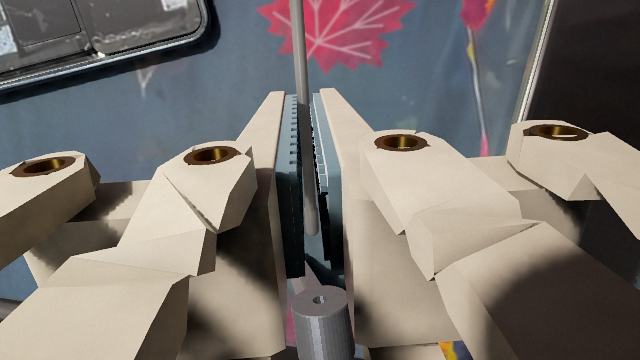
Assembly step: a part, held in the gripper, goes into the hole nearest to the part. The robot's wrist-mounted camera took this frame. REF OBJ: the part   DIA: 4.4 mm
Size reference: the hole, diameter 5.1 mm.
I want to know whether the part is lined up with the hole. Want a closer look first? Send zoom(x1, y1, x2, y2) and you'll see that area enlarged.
zoom(210, 120, 400, 310)
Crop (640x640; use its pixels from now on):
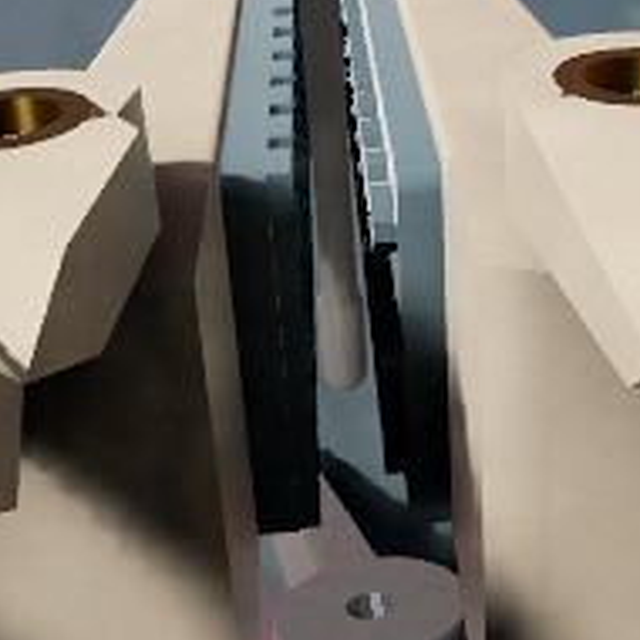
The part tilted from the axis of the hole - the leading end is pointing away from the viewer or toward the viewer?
away
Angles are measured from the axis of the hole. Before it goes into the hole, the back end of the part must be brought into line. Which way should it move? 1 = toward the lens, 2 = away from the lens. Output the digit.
2
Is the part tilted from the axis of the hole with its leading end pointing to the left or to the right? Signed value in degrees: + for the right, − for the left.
-3
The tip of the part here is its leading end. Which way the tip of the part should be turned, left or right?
It should be turned to the right.
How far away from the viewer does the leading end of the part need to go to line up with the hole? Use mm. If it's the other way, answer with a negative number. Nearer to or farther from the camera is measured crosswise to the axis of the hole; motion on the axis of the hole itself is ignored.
0.1
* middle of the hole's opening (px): x=370, y=605
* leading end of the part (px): x=346, y=380
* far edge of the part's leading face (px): x=344, y=367
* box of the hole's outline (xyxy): [345, 592, 395, 618]
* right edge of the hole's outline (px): x=395, y=601
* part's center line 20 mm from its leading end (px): x=332, y=193
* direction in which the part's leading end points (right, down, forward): [0.05, 0.89, 0.45]
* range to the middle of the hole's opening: 13.0 cm
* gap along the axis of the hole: 23.7 mm
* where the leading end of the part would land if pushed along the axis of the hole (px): x=376, y=605
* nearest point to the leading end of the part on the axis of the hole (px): x=340, y=380
